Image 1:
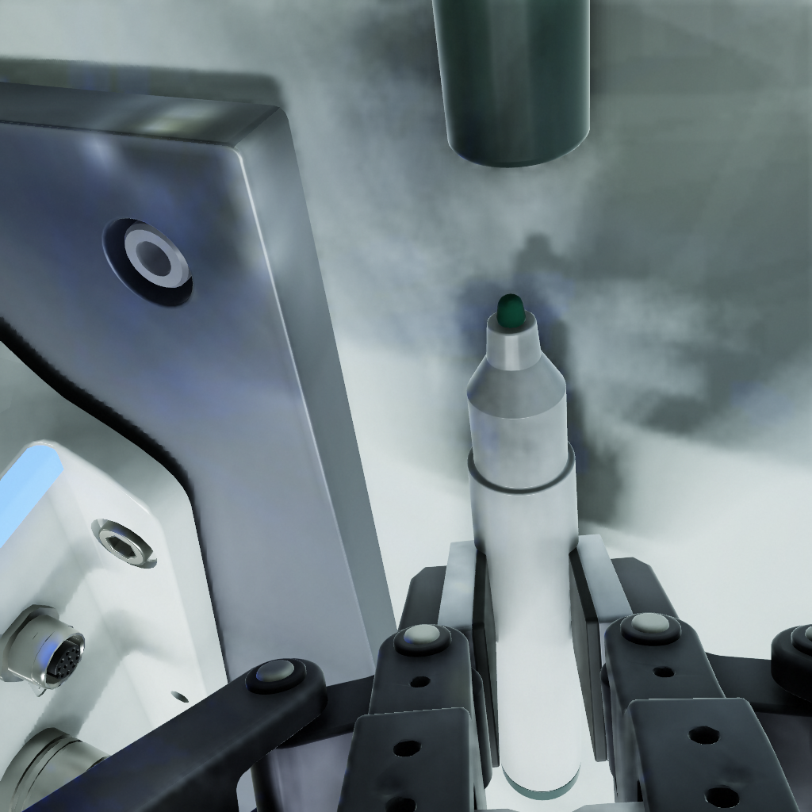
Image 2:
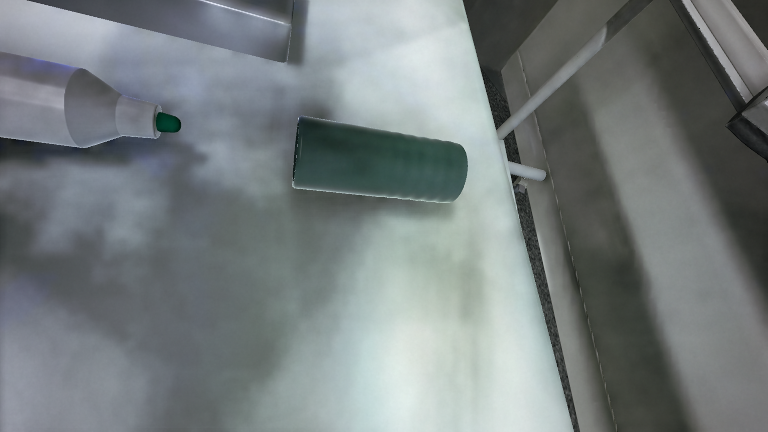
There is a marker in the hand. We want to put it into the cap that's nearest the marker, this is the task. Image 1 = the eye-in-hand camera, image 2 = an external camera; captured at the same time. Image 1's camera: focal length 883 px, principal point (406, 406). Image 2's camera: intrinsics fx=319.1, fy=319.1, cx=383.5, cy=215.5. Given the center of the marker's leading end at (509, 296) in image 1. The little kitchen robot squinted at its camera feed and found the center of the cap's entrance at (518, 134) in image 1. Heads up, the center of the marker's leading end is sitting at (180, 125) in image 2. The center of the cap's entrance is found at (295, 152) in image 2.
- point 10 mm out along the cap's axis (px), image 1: (522, 207)
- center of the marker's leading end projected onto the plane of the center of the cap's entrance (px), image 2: (296, 142)
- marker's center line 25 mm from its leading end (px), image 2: (22, 98)
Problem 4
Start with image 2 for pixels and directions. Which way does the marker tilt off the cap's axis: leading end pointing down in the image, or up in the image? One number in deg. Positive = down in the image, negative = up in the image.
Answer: +1
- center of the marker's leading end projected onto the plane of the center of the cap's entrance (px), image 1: (498, 136)
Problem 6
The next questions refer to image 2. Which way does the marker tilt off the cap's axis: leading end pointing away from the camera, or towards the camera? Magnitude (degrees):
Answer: away, 4 degrees
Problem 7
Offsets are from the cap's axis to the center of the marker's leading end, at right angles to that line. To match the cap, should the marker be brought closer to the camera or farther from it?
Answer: Closer
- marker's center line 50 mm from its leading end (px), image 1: (525, 542)
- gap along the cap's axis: 24.0 mm
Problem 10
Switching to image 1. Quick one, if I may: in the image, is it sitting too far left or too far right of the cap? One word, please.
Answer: left
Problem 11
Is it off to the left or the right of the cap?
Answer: left
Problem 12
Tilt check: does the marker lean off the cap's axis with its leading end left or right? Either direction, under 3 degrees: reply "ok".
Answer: ok
